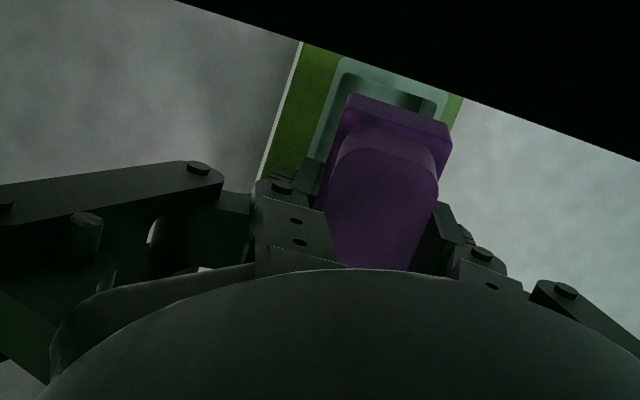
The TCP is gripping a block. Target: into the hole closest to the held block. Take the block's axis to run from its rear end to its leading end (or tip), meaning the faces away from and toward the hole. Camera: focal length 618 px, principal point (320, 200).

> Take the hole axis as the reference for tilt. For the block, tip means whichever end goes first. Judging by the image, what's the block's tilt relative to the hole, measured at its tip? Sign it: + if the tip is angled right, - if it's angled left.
10°
